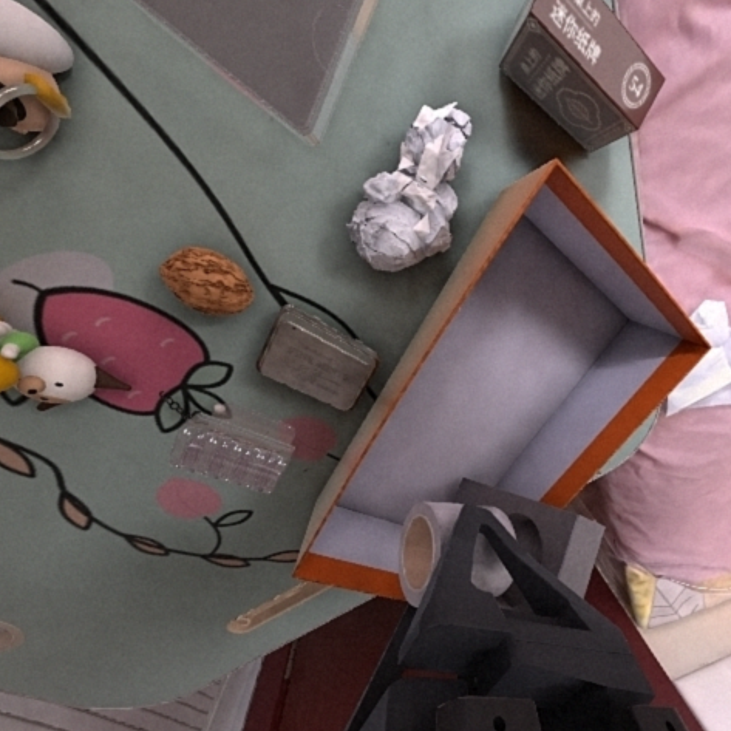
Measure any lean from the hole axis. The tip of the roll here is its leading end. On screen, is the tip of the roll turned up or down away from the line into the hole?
up

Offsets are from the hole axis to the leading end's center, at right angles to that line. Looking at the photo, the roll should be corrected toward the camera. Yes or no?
No
